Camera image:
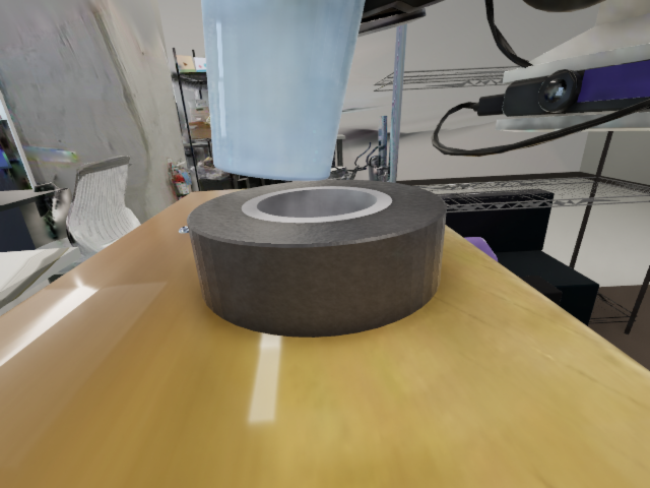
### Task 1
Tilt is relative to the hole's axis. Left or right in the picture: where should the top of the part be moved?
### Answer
Left
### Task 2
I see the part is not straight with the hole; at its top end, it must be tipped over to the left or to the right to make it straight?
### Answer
It must be tipped to the left.
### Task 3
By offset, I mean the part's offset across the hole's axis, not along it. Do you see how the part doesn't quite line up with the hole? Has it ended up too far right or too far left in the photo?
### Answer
It's ended up too far left.
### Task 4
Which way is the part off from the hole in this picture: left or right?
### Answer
left
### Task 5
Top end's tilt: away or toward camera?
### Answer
away
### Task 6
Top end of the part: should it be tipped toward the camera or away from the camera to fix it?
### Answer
toward
